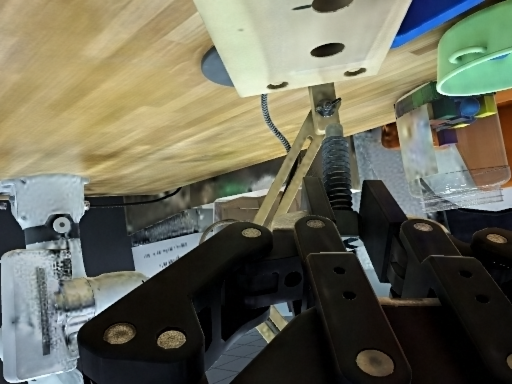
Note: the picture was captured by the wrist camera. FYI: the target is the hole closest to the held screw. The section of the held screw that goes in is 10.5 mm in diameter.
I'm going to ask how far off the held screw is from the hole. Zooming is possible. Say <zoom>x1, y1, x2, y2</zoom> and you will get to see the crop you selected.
<zoom>200, 0, 410, 210</zoom>
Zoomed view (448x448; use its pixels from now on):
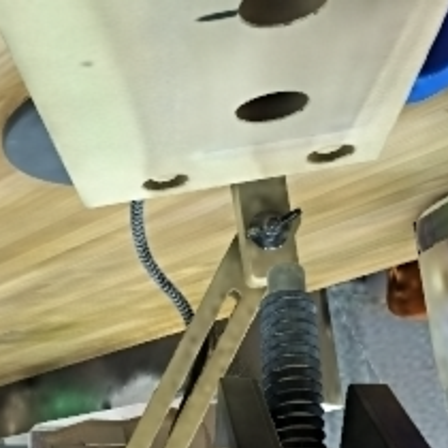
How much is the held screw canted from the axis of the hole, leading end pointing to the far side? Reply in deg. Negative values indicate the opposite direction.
21
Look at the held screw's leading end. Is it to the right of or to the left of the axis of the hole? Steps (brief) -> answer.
Leading end at (285, 271), hole at (272, 108)
Gap along the axis ≈ 30.1 mm
Pushed straight in, it lands at (262, 125)
Its miss has a component of 12.4 px left
Scale that way ≈ 5.21 px/mm
Offset = 12.4 / 5.21 = 2.4 mm
So: left
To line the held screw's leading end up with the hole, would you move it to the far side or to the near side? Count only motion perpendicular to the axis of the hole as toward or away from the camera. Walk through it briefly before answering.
Leading end at (285, 271), hole at (272, 108)
Gap along the axis ≈ 30.1 mm
Pushed straight in, it lands at (262, 125)
Its miss has a component of 15.1 px to the far side
Scale that way ≈ 1.88 px/mm
Offset = 15.1 / 1.88 = 8.0 mm
So: near side
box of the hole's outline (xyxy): [235, 91, 309, 123]
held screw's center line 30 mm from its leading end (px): (293, 409)
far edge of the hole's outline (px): (274, 121)
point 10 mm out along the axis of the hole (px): (280, 158)
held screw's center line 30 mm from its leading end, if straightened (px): (309, 421)
